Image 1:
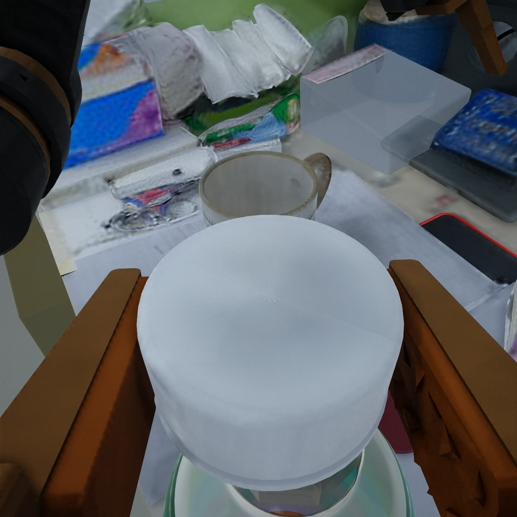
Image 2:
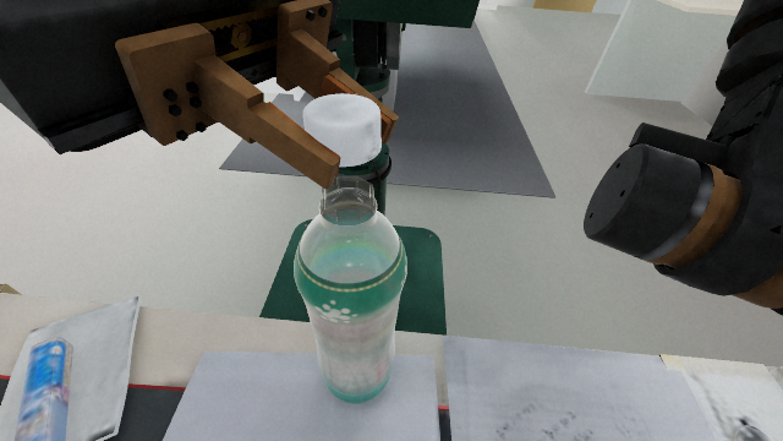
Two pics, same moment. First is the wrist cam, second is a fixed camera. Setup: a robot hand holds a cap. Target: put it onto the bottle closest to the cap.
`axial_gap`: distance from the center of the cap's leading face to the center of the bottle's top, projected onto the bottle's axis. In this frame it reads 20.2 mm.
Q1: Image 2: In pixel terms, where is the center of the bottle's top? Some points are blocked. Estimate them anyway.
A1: [347, 191]
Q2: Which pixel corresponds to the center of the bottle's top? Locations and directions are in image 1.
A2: [290, 416]
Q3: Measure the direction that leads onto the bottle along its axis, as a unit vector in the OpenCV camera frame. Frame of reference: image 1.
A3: [0.03, 0.71, 0.71]
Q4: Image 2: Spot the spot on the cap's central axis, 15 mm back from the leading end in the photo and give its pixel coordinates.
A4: [342, 111]
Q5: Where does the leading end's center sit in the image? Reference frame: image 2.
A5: [344, 146]
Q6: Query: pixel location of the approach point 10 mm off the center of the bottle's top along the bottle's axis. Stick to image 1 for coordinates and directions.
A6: [292, 386]
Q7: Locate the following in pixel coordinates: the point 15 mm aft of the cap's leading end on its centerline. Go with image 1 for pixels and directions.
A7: [269, 300]
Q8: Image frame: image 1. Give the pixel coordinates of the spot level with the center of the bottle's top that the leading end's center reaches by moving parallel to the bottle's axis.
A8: [270, 435]
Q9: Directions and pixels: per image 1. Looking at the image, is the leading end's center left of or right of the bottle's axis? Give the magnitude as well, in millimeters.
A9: left, 3.3 mm
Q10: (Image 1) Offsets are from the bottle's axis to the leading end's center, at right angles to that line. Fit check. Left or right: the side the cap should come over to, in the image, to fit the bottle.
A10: Right
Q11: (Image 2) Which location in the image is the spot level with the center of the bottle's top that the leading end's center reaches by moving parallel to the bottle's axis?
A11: [347, 184]
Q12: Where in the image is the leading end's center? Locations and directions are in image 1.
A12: [269, 371]
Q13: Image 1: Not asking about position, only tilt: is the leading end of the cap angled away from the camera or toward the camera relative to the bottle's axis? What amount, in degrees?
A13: 0°
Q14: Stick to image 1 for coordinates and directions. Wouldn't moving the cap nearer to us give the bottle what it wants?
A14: No
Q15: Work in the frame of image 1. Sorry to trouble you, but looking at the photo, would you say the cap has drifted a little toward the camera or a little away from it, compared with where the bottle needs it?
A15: toward
